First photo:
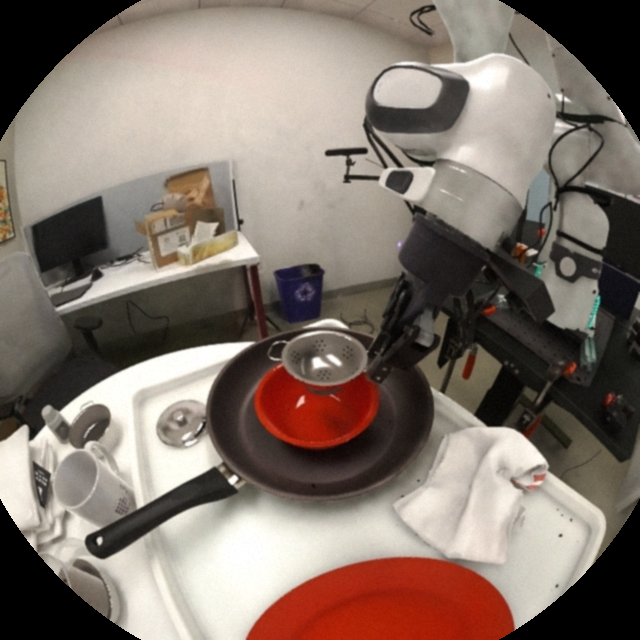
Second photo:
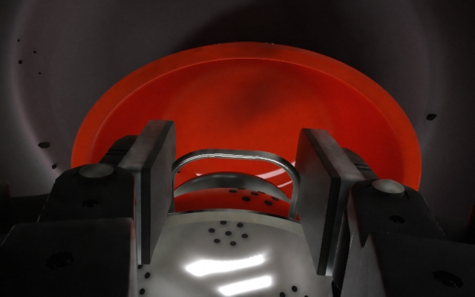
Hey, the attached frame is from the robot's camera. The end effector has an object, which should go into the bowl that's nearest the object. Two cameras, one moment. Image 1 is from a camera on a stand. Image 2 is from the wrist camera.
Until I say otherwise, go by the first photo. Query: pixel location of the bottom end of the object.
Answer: [324, 378]

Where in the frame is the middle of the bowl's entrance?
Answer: [316, 392]

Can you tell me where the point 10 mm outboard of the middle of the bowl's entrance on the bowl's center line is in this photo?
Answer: [316, 387]

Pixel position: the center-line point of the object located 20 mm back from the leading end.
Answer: [324, 367]

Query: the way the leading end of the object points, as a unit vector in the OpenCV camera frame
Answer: [0.00, 0.85, 0.52]

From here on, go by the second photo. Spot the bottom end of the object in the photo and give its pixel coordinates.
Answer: [228, 220]

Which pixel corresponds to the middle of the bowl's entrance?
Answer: [245, 200]

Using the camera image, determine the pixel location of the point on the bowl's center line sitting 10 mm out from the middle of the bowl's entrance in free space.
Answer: [245, 216]

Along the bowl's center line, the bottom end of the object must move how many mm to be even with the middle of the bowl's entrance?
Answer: 19.7 mm

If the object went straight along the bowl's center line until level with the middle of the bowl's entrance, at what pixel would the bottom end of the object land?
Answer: [229, 187]

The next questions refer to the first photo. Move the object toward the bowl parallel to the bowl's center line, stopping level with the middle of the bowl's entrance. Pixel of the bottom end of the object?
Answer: [324, 389]

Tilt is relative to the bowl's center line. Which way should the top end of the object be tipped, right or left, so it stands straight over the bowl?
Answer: It should be tipped left.

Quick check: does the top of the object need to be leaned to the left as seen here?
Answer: Yes.

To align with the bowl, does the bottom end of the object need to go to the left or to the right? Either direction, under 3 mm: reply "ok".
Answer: Left

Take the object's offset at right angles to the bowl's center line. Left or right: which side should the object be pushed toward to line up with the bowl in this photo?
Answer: left

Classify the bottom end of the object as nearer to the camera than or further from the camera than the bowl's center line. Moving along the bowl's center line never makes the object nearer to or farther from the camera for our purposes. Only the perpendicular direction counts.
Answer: Further

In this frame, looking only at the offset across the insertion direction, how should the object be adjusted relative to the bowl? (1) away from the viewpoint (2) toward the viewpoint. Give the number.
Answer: 2
